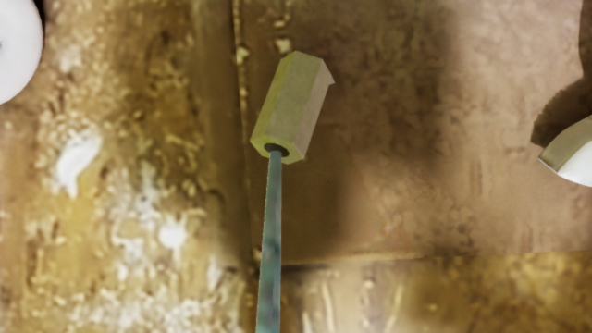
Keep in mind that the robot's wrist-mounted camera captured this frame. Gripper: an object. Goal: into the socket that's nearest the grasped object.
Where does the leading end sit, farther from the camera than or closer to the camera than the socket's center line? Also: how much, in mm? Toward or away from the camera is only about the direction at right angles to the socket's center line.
closer, 2.1 mm

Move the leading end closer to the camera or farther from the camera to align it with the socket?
farther

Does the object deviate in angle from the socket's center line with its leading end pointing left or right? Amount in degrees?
left, 15°

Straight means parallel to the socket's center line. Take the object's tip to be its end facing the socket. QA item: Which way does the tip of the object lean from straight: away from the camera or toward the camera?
The tip leans 7° away from the camera.

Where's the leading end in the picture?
x=275, y=153

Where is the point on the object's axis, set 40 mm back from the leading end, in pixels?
x=270, y=283

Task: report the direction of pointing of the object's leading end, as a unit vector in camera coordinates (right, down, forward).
[0.02, -0.87, 0.49]

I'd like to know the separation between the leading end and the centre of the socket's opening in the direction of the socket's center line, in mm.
2.1 mm

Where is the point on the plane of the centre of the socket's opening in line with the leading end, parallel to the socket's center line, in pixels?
x=277, y=147
